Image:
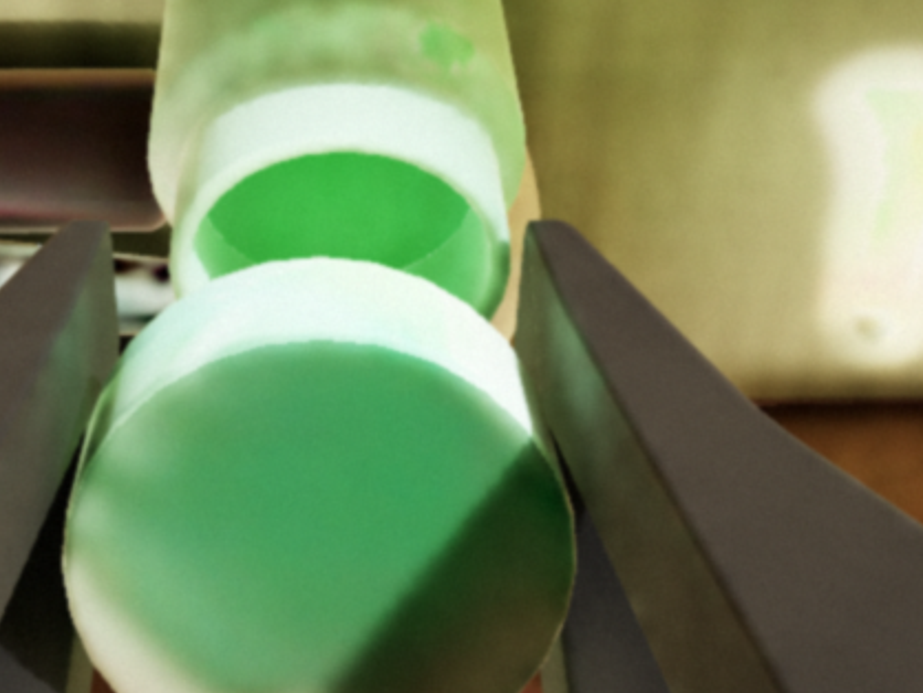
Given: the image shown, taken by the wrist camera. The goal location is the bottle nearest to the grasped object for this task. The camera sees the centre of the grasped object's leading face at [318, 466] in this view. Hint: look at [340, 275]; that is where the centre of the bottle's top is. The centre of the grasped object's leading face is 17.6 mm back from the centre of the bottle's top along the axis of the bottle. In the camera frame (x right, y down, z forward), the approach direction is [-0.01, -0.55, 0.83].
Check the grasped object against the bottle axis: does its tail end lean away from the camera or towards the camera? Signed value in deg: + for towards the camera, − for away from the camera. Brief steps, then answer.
If it were straight, the grasped object would be seen about 49° from end-on
It's seen about 32° from end-on
Its tail end leans 49 - 32 = 17° towards the camera, so its leading end points away from the camera
Final answer: 17
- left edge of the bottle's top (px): [166, 278]
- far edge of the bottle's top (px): [342, 396]
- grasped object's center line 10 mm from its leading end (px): [319, 561]
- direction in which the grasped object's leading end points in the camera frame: [-0.01, -0.28, 0.96]
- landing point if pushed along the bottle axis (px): [316, 275]
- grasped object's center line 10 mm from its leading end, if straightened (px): [319, 600]
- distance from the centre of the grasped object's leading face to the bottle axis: 1.8 mm
